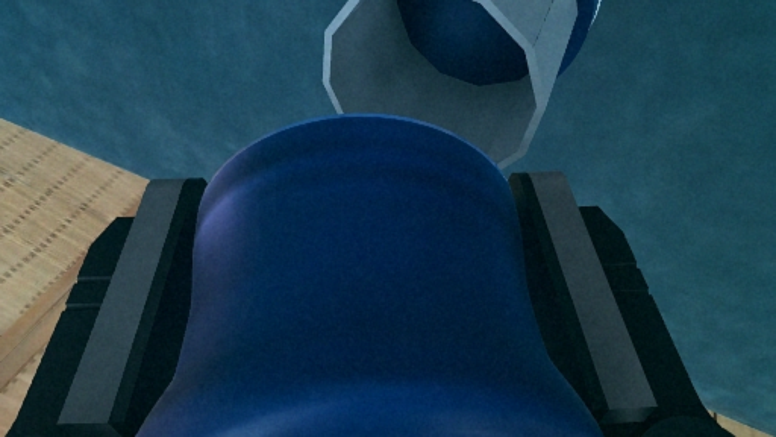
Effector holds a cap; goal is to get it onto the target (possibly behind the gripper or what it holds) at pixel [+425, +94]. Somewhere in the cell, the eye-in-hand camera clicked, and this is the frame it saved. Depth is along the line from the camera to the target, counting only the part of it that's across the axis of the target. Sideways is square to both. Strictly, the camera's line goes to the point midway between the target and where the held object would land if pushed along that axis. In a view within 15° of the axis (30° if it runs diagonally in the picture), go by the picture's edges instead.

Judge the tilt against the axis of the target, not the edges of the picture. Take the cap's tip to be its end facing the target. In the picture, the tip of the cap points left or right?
left

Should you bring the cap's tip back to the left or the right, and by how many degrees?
The right, 24°

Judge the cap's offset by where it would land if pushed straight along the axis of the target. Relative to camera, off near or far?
Far

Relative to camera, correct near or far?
Near
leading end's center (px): [359, 240]
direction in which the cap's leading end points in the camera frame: [-0.06, -0.74, 0.67]
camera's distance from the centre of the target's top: 9.7 cm
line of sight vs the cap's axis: 50°
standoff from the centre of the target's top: 28.9 mm
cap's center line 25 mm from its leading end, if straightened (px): [276, 385]
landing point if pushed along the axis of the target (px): [423, 130]
